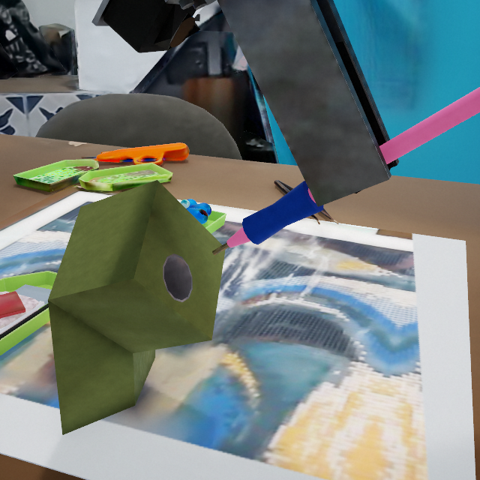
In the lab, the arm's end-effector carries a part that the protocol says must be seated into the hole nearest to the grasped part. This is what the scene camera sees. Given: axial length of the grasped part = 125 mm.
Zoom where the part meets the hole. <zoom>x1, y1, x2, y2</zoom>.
<zoom>130, 160, 310, 340</zoom>
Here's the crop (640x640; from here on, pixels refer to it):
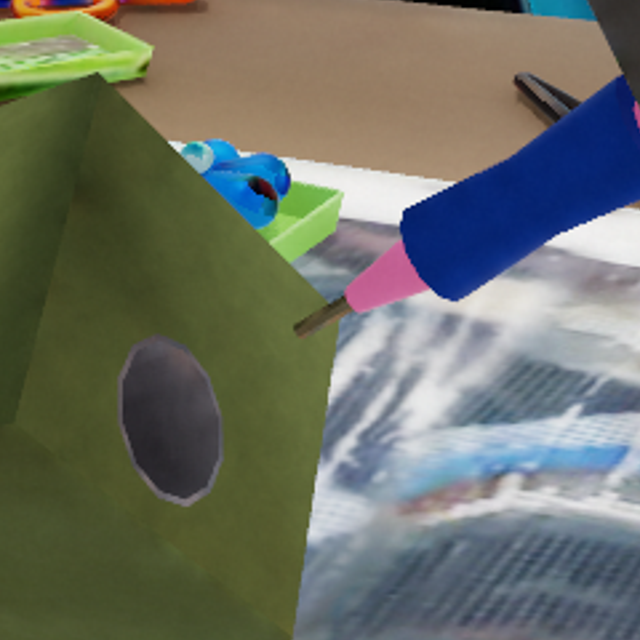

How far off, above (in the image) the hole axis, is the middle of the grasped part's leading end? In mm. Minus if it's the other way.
5.9

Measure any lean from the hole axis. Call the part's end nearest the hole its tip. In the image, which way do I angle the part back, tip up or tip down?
Tip up

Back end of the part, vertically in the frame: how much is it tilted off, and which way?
13°, up

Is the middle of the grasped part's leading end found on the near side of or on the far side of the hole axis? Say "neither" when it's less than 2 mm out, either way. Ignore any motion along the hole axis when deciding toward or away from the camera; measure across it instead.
Far side

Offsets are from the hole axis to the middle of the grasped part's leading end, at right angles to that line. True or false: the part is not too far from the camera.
False

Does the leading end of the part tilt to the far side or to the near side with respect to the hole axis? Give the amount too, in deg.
Far side, 3°
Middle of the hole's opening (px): (172, 419)
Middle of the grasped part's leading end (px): (299, 331)
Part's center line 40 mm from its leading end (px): (602, 157)
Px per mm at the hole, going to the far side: 5.5
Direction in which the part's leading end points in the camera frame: [-0.75, 0.43, 0.50]
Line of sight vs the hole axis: 55°
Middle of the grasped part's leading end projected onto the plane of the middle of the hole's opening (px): (198, 357)
